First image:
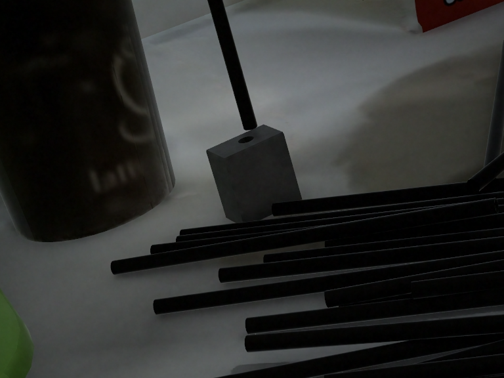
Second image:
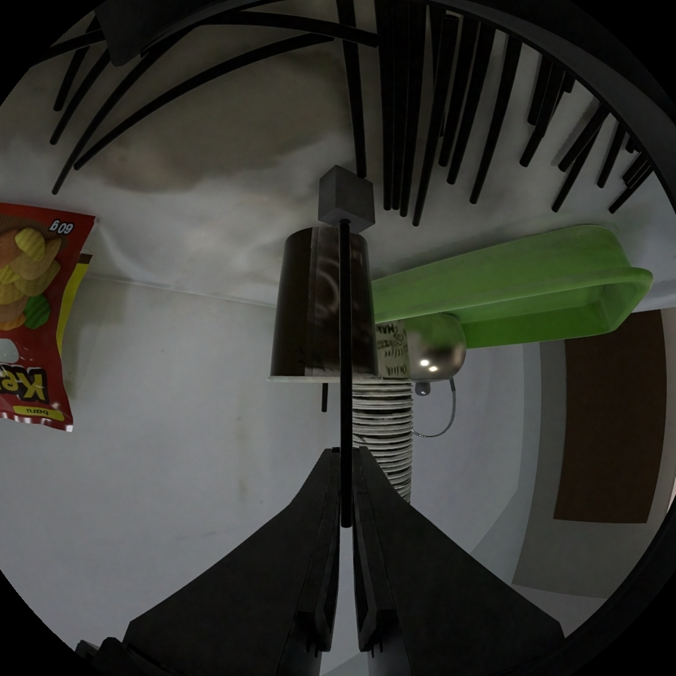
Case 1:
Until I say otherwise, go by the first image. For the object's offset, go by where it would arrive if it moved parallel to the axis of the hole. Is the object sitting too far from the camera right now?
No
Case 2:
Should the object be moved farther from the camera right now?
Yes
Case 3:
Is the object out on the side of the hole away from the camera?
No
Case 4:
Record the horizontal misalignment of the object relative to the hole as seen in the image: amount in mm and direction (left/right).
2.4 mm right
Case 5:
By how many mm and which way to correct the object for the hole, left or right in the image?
2.4 mm left
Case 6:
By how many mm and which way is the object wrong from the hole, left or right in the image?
2.4 mm right
